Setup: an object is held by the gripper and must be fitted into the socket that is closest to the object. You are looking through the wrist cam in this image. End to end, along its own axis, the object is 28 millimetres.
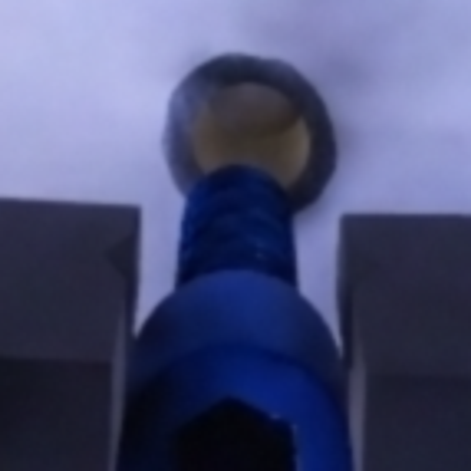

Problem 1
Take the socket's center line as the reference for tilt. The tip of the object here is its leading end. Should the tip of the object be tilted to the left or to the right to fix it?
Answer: The tip should be tilted to the right.
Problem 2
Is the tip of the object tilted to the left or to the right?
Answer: The tip is tilted to the left.
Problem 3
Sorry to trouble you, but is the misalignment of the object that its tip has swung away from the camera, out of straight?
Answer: Yes
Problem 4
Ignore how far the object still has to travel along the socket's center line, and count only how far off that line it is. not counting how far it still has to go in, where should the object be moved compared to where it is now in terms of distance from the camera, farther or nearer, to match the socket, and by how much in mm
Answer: nearer, 4.0 mm
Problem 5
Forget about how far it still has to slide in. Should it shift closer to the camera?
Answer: Yes
